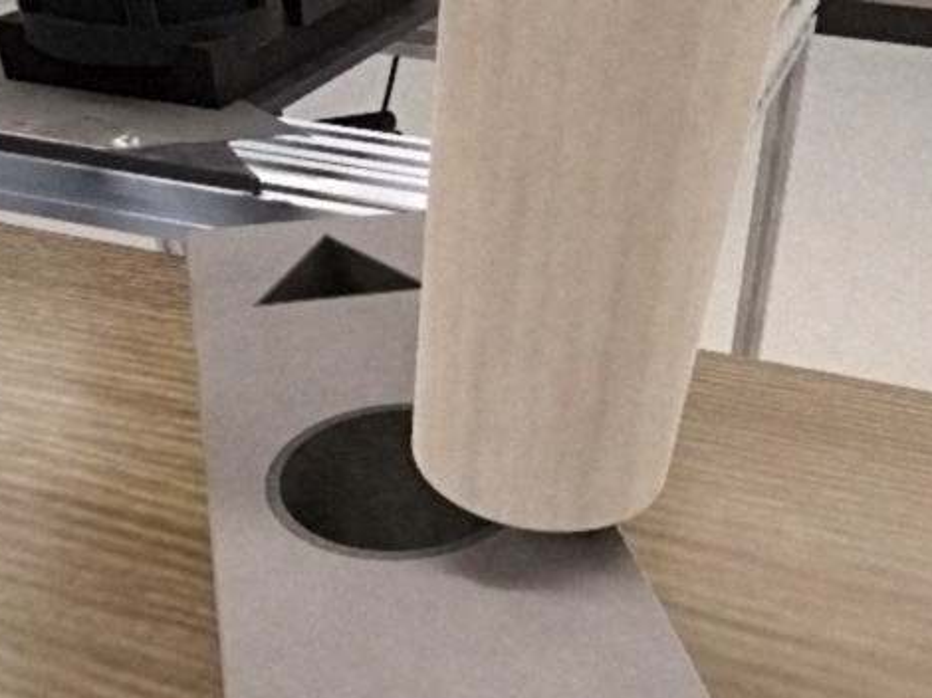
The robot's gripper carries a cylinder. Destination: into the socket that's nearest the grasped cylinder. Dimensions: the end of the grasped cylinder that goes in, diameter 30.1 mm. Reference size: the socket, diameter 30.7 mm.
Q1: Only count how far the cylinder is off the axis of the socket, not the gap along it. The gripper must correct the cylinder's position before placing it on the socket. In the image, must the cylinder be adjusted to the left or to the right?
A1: To the left
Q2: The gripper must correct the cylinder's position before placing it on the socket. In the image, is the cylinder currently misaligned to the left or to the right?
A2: To the right
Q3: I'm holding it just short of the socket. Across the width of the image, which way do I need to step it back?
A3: To the left.
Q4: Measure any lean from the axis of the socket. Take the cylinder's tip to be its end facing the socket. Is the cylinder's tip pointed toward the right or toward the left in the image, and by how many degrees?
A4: Toward the left, 6°
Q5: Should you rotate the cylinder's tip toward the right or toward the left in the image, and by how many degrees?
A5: Toward the right, 6°
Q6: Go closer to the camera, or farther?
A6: Farther.
